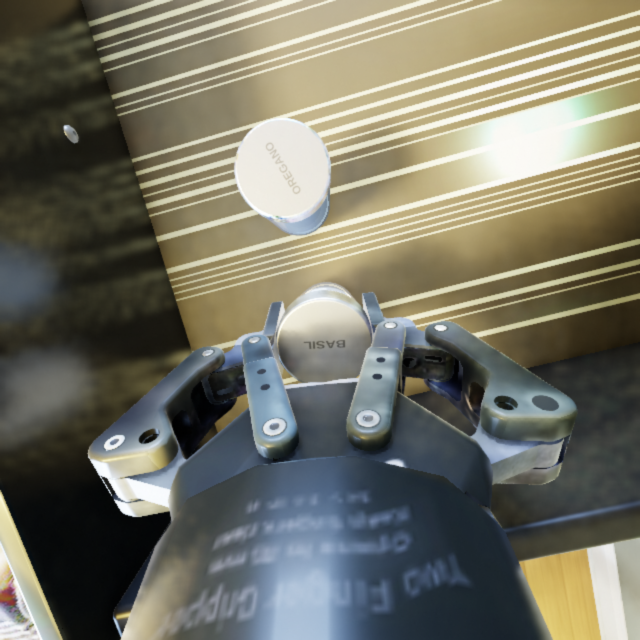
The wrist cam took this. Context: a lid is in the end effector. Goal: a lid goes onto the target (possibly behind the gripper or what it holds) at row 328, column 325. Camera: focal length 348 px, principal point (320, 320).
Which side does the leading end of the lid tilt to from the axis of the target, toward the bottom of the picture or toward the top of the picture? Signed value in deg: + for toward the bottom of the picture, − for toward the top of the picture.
-12
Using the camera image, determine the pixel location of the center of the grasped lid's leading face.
(324, 333)
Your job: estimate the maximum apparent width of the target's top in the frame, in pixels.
80
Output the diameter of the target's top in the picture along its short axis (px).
78
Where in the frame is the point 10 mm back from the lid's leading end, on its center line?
(324, 342)
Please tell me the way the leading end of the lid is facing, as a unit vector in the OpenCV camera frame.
[0.03, -0.35, 0.94]
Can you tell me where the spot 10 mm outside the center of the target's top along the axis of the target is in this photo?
(324, 332)
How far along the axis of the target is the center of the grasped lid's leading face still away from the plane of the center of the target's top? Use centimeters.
Can't tell exactly when looking along the axis: probably 0.20 to 2.10 cm. A look from the side would settle it.
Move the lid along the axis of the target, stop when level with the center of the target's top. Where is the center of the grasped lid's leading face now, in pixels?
(325, 328)
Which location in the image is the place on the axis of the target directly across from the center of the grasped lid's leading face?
(324, 333)
